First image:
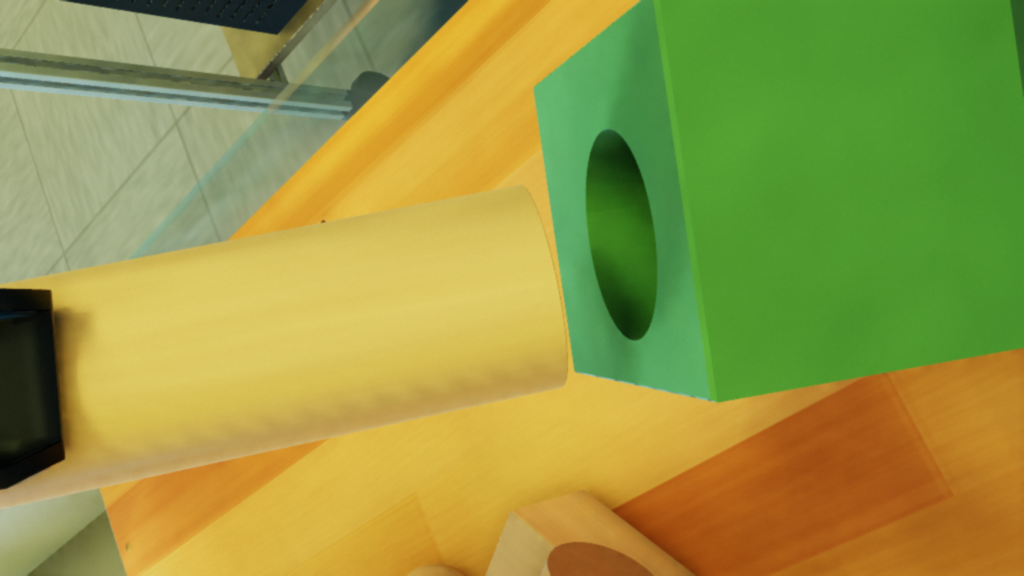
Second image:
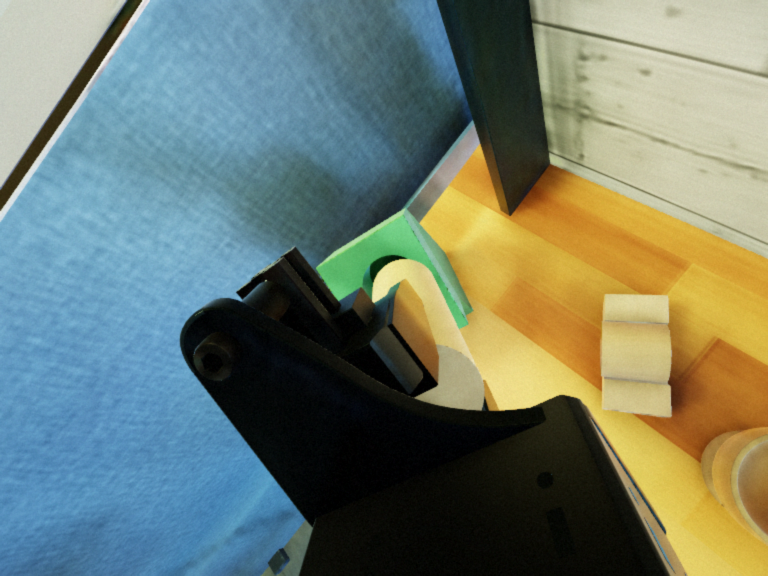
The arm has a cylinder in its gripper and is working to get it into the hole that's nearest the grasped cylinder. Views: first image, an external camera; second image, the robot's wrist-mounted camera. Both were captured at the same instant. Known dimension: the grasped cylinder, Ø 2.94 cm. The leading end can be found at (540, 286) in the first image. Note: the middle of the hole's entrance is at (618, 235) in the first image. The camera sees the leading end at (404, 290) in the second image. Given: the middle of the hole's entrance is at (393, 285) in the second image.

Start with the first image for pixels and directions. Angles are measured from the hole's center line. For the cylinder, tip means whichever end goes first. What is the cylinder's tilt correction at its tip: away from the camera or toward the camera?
The tip needs 4° away from the camera.

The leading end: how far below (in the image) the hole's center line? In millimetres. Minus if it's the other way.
6

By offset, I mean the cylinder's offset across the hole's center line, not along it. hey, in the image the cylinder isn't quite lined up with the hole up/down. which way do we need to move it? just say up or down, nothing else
up

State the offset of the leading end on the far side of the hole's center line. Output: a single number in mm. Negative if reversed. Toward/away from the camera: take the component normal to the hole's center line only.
2

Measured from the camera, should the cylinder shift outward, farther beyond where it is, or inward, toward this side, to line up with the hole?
Inward

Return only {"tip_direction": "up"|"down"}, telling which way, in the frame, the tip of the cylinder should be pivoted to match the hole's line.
{"tip_direction": "down"}

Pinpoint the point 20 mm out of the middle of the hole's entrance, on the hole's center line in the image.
(482, 255)

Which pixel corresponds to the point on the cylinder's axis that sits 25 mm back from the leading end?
(367, 321)

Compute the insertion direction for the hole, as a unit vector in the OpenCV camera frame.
[0.97, -0.14, 0.21]

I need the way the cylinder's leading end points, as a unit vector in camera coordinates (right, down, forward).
[0.97, -0.20, 0.13]

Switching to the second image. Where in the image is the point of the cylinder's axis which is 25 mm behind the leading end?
(408, 308)

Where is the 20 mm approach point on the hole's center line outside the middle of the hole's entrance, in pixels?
(390, 296)

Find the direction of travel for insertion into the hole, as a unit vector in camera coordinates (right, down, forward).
[0.08, -0.26, 0.96]

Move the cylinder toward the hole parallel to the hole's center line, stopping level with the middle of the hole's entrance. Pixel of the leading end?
(405, 283)

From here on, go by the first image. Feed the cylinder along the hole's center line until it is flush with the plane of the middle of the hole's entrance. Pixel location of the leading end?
(619, 274)
